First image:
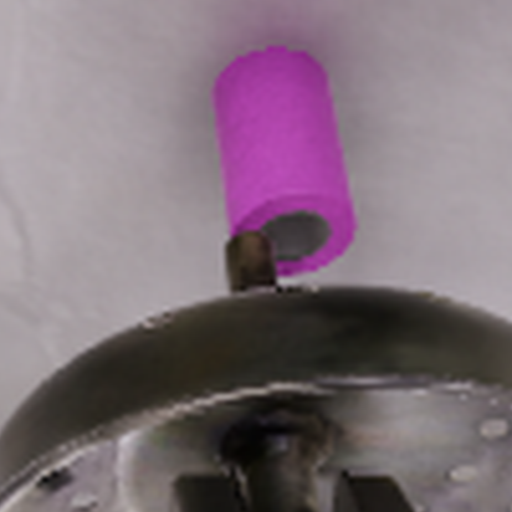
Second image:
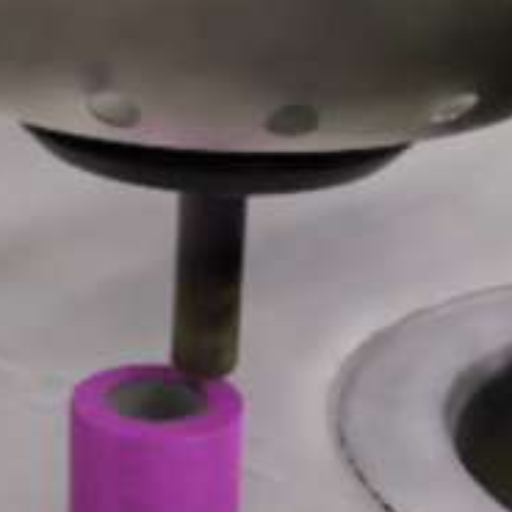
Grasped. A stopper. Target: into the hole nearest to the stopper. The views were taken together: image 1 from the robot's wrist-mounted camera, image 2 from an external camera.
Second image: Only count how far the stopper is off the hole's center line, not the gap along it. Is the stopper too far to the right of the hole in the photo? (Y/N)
Y
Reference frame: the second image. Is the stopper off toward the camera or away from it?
away
